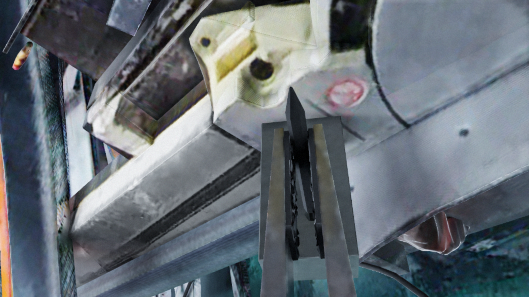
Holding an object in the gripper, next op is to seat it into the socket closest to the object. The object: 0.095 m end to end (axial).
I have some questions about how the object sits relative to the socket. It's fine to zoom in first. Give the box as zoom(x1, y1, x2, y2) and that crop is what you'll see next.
zoom(260, 170, 360, 270)
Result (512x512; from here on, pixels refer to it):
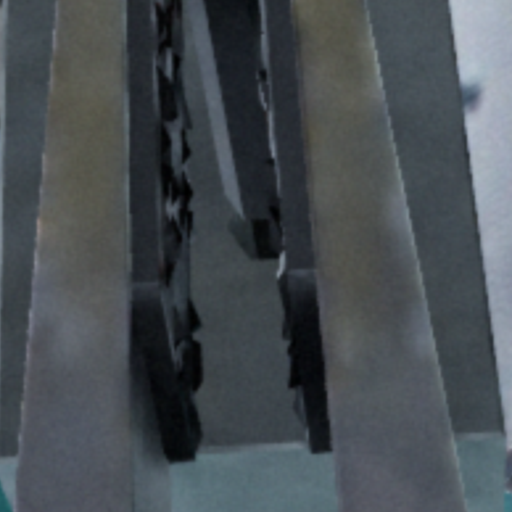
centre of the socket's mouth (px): (270, 223)
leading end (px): (260, 192)
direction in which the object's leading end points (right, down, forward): [0.17, 0.58, 0.79]
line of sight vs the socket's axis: 28 degrees
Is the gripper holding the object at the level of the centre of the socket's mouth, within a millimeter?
no
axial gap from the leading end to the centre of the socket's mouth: 13.3 mm
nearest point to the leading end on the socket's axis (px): (261, 165)
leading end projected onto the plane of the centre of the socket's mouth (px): (269, 250)
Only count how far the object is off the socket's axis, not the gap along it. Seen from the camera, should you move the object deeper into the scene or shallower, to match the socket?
Deeper
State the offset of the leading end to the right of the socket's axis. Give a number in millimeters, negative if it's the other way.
-0.5
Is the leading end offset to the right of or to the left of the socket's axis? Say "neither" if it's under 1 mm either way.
neither
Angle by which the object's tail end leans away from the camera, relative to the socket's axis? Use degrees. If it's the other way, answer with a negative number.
-1
